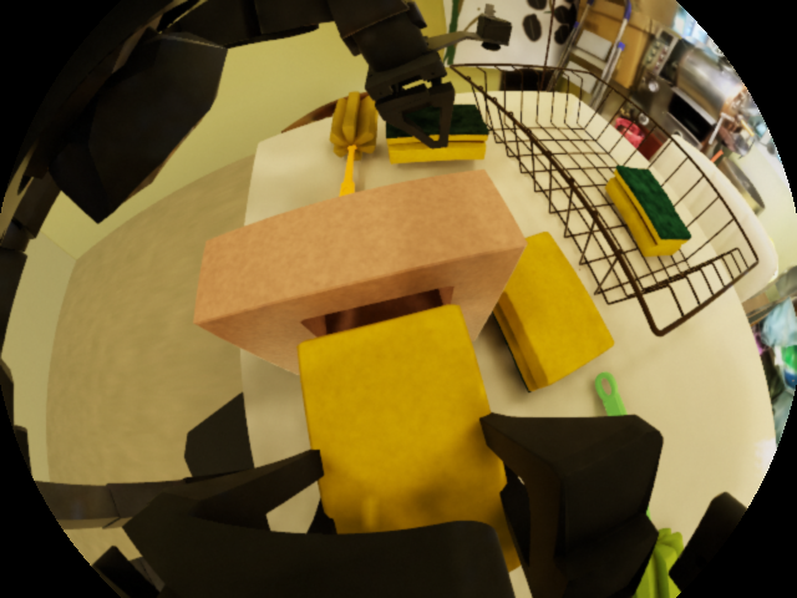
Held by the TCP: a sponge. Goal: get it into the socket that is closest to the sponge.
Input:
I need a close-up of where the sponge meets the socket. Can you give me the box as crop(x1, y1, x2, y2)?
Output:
crop(160, 220, 520, 580)
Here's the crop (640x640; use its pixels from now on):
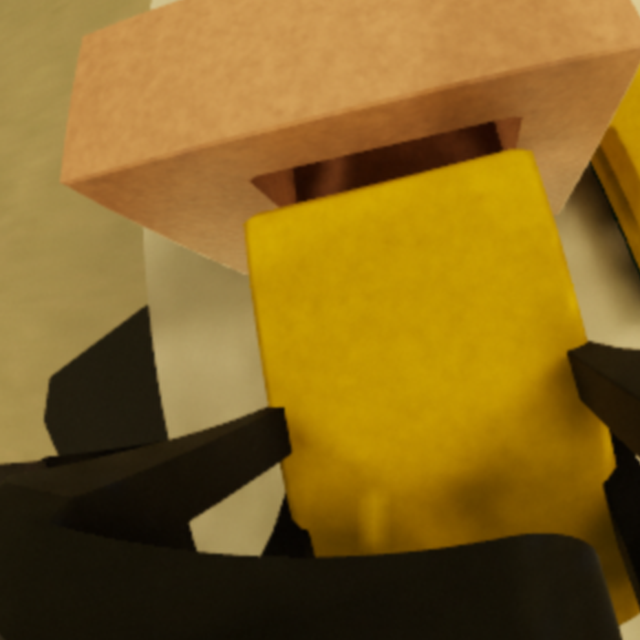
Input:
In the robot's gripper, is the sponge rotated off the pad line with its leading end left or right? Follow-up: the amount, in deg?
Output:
0°
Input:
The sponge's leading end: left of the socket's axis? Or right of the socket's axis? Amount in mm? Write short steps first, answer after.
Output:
Leading end at (398, 204), socket at (394, 179)
Gap along the axis ≈ 8.9 mm
Pushed straight in, it lands at (391, 170)
Its miss has a component of 1.5 px left
Scale that way ≈ 3.95 px/mm
Offset = 1.5 / 3.95 = 0.4 mm
=> left, 0.4 mm
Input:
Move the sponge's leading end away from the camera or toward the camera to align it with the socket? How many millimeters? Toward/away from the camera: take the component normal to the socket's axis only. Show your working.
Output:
Leading end at (398, 204), socket at (394, 179)
Gap along the axis ≈ 8.9 mm
Pushed straight in, it lands at (391, 170)
Its miss has a component of 8.9 px toward the camera
Scale that way ≈ 1.48 px/mm
Offset = 8.9 / 1.48 = 6.0 mm
=> away, 6.0 mm
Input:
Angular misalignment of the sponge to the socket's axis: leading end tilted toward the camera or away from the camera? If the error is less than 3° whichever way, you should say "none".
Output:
none
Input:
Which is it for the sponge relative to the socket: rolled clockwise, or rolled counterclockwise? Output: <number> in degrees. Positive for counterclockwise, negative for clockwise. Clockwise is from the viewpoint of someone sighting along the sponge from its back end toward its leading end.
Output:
5
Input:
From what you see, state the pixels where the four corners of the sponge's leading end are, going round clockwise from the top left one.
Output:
(241, 213), (527, 139), (523, 193), (309, 247)
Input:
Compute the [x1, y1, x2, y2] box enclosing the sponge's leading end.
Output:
[241, 139, 527, 247]
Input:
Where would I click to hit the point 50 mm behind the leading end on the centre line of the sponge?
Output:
(442, 412)
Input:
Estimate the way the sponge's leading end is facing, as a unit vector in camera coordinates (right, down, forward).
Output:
[-0.21, -0.89, 0.41]
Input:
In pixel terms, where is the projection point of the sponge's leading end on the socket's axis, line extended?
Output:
(401, 211)
